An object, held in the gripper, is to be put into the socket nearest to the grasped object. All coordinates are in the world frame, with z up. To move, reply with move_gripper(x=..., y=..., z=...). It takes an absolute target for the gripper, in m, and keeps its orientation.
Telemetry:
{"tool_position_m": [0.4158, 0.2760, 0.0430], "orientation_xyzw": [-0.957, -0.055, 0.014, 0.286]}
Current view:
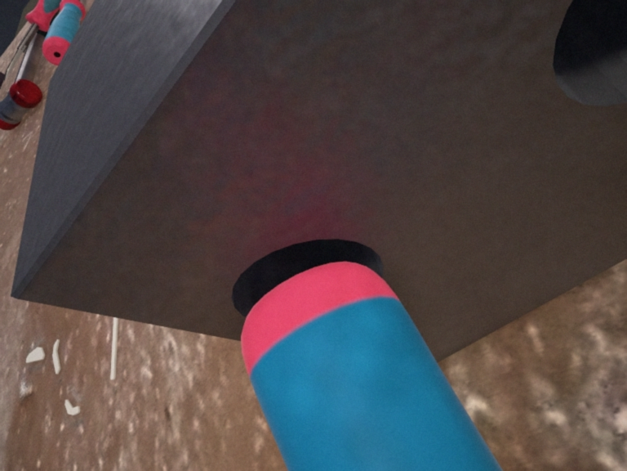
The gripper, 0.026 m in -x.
move_gripper(x=0.3898, y=0.2760, z=0.0430)
